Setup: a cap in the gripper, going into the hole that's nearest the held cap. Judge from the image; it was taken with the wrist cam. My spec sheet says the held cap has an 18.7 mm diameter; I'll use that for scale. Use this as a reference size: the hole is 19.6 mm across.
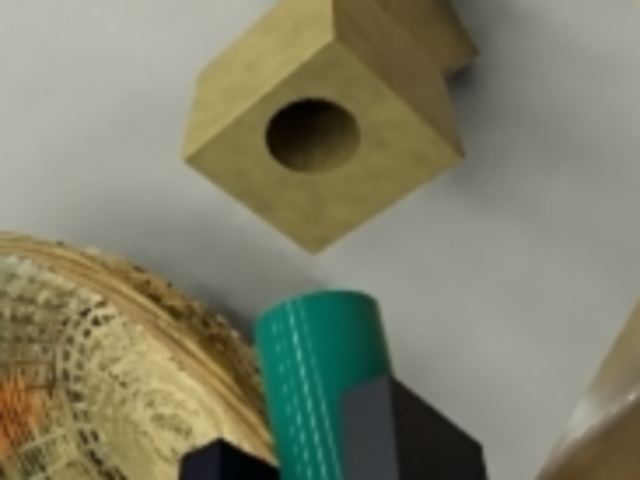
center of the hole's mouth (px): [312, 137]
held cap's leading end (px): [317, 320]
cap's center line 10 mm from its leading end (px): [330, 387]
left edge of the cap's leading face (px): [253, 331]
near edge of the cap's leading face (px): [319, 291]
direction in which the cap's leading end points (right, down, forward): [-0.17, -0.77, 0.61]
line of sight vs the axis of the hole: 38 degrees
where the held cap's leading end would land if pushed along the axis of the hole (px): [313, 117]
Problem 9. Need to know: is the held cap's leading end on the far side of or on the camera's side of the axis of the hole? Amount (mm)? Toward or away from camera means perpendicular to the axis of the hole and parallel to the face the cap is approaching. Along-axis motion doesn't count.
camera's side, 5 mm
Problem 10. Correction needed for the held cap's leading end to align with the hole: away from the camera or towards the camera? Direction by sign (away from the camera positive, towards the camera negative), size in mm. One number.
5
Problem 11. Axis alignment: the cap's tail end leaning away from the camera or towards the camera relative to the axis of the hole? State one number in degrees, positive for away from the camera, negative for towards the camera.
14
